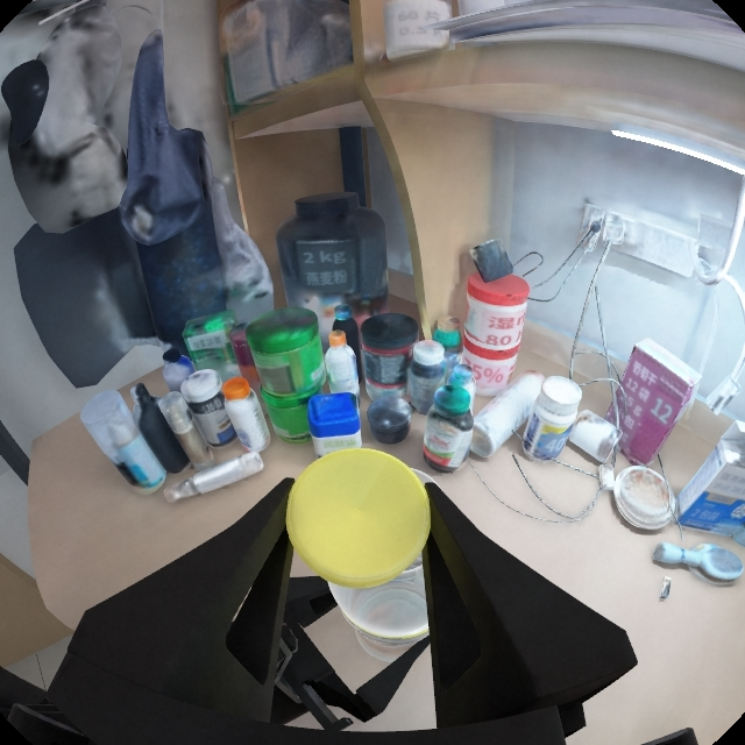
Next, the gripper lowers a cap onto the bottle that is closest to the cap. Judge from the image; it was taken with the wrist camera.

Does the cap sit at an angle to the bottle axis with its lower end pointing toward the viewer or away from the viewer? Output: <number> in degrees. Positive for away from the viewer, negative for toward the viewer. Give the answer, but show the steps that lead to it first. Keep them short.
Lower end at (358, 525)
10 mm back along its center line: (358, 517)
If it were straight, that would be at (355, 510)
The difference has a component of 6.9 px toward the viewer
At about 2.82 px/mm, that's 6.9 / 2.82 = 2.4 mm
Its upper end leans asin(2.4 / 10) = 14° that way, so its lower end points away from the viewer
So: 14
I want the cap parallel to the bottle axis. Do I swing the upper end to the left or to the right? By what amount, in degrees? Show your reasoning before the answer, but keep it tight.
Lower end at (358, 525)
10 mm back along its center line: (358, 517)
If it were straight, that would be at (355, 510)
The difference has a component of 2.8 px to the right
At about 3.34 px/mm, that's 2.8 / 3.34 = 0.8 mm
Its upper end leans asin(0.8 / 10) = 5° that way, so its lower end points to the left
So: left, 5°
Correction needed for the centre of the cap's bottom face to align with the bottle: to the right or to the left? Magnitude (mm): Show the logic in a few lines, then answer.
Lower end at (358, 525), bottle at (396, 504)
Gap along the axis ≈ 11.1 mm
Pushed straight on, it lands at (361, 540)
Its miss has a component of 38.9 px to the left
Scale that way ≈ 2.79 px/mm
Offset = 38.9 / 2.79 = 13.9 mm
So: right, 13.9 mm
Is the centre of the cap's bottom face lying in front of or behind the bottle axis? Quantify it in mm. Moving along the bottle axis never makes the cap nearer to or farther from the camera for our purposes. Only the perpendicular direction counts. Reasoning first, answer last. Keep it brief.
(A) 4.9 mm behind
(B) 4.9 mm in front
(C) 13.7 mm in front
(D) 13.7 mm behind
Lower end at (358, 525), bottle at (396, 504)
Gap along the axis ≈ 11.1 mm
Pushed straight on, it lands at (361, 540)
Its miss has a component of 32.5 px toward the viewer
Scale that way ≈ 2.37 px/mm
Offset = 32.5 / 2.37 = 13.7 mm
So: C
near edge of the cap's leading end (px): (362, 588)
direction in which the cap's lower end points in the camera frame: [-0.04, 0.64, 0.77]
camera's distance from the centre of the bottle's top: 13.2 cm
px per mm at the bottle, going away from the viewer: 2.2
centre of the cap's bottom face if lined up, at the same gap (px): (396, 487)
